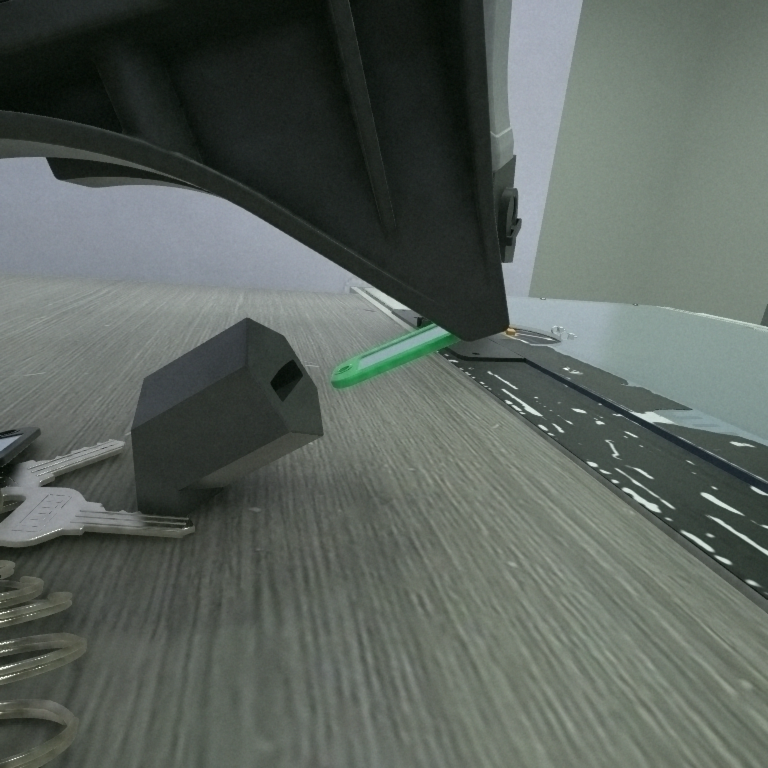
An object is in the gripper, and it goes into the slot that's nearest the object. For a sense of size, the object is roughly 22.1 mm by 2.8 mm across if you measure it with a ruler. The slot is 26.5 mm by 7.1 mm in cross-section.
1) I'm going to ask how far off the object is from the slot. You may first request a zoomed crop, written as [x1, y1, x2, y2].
[160, 240, 470, 550]
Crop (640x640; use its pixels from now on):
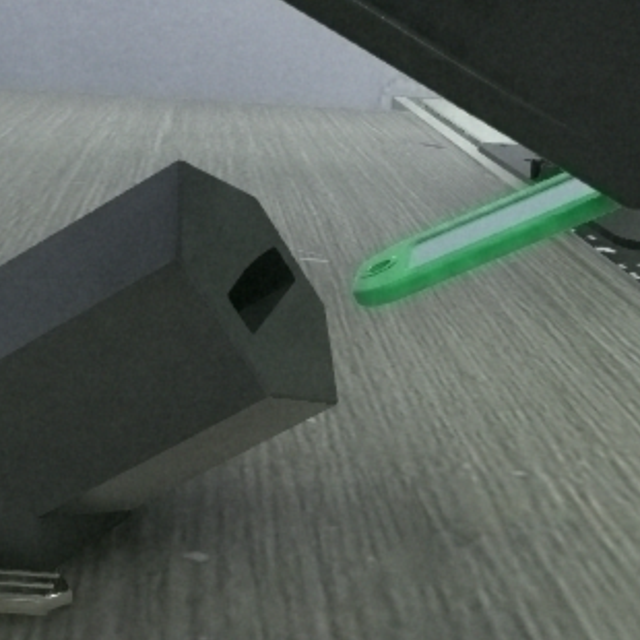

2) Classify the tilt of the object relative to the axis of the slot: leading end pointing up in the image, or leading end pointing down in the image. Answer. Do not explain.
up

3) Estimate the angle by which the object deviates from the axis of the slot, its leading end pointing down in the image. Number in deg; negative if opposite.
-5

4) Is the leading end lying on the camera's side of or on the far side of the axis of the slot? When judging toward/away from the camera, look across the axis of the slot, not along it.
camera's side

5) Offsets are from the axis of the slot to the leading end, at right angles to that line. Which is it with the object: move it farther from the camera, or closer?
Move it farther from the camera, 3.0 mm.

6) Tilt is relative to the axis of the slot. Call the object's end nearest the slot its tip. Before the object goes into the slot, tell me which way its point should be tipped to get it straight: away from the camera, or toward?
Away

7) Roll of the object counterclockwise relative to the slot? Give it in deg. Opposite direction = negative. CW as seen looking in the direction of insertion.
2
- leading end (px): [356, 286]
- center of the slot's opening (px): [263, 284]
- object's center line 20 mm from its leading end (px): [488, 230]
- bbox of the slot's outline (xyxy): [229, 246, 294, 334]
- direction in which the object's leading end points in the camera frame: [-0.92, 0.38, 0.10]
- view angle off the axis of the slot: 69°
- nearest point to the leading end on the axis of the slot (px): [339, 243]
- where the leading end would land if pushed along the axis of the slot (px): [279, 328]
